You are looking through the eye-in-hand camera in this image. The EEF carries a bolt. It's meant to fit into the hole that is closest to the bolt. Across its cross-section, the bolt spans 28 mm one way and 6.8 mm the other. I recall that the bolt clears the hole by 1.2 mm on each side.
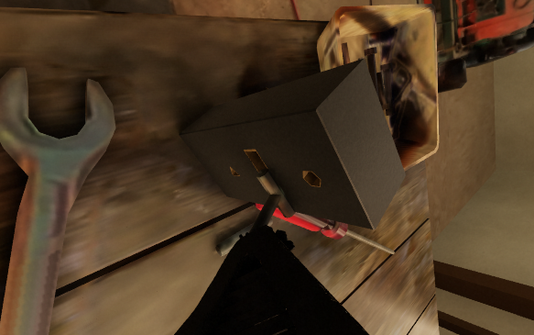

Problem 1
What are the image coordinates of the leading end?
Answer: [279, 189]

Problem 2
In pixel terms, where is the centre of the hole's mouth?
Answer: [266, 175]

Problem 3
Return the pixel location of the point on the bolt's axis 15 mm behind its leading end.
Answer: [267, 211]

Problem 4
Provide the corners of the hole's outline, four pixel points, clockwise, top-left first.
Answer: [245, 151], [256, 151], [286, 197], [274, 195]

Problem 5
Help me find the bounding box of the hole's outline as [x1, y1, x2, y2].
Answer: [245, 151, 286, 197]

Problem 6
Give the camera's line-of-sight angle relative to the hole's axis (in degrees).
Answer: 63.9

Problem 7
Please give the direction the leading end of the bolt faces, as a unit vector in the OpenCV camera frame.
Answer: [0.40, -0.65, 0.65]

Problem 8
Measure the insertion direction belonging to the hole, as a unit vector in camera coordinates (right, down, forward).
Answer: [0.61, -0.66, 0.44]

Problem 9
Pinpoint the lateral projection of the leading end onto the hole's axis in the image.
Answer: [264, 177]

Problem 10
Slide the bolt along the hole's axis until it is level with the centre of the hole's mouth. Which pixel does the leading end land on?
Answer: [281, 187]

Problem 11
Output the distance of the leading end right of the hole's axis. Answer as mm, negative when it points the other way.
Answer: 9.6

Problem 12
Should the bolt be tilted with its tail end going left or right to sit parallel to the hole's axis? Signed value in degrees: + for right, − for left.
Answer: -9.4

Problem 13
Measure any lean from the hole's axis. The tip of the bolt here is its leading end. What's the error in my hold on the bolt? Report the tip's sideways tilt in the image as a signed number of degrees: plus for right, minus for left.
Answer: -9.4°

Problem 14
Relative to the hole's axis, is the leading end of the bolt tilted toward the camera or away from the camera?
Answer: away

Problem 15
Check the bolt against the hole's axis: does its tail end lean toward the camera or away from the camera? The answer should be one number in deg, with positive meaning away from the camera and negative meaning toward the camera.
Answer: -14.0

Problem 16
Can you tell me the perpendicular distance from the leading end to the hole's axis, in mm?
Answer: 9.7
